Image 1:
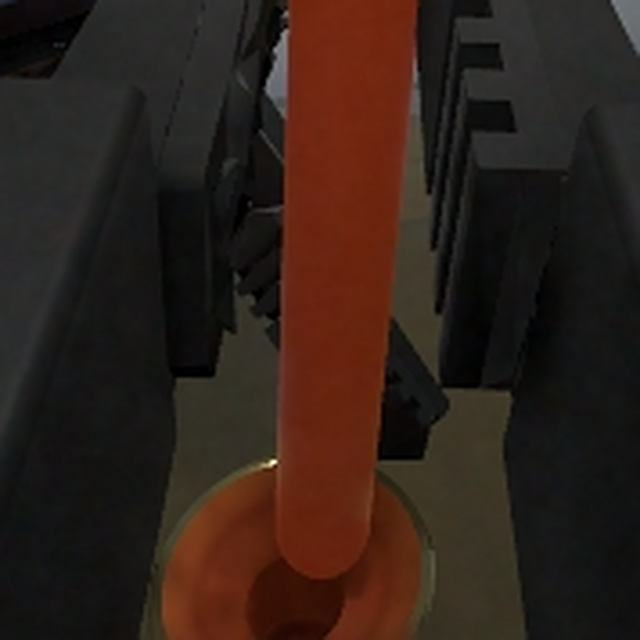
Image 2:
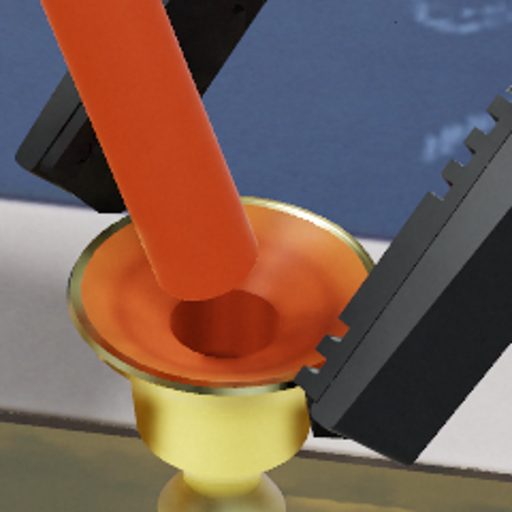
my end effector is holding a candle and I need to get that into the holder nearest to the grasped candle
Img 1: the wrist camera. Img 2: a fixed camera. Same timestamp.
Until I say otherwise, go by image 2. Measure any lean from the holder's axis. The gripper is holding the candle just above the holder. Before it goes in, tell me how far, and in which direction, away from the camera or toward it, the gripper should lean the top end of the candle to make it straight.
2 degrees, toward the camera
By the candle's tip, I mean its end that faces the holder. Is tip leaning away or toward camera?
toward
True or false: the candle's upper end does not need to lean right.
false
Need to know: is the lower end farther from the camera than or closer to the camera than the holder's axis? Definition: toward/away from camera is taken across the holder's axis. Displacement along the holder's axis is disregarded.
closer
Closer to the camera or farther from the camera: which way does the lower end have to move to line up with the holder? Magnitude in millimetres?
3 mm farther
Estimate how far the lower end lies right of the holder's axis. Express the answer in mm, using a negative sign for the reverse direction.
-2
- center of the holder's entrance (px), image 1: (293,563)
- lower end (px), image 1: (322,527)
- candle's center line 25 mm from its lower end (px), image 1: (330,397)
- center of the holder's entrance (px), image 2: (225,287)
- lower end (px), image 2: (210,270)
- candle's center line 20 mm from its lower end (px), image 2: (150,122)
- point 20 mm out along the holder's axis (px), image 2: (228,138)
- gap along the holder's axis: 5 mm
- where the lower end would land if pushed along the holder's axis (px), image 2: (210,306)
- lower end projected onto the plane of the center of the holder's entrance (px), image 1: (324,564)
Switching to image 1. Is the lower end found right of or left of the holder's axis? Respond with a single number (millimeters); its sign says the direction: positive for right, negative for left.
4
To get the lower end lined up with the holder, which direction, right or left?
left
